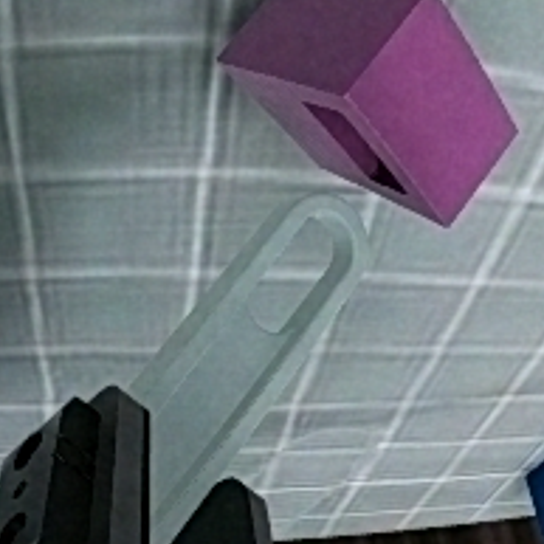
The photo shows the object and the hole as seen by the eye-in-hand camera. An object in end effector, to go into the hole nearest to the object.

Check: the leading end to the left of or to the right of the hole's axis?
right

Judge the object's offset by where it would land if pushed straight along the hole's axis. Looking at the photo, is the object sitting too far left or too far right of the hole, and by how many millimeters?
Too far right, 5.1 mm

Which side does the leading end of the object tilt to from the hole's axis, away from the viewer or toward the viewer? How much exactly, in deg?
away, 13 degrees

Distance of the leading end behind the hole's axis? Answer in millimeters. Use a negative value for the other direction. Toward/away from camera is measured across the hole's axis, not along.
6.3

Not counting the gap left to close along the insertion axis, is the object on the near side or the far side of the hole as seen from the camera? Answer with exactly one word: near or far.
far

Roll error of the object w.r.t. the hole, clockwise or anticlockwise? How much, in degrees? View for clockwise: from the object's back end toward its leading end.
anticlockwise, 14 degrees

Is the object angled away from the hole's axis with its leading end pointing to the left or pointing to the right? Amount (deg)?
left, 1 degree
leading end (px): (345, 208)
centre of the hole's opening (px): (356, 148)
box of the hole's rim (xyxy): [298, 98, 411, 198]
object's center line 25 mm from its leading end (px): (268, 311)
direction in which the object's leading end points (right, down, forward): [0.62, -0.78, 0.08]
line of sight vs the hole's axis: 75 degrees
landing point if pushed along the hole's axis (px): (373, 172)
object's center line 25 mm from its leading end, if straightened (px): (264, 312)
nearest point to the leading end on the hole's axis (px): (327, 186)
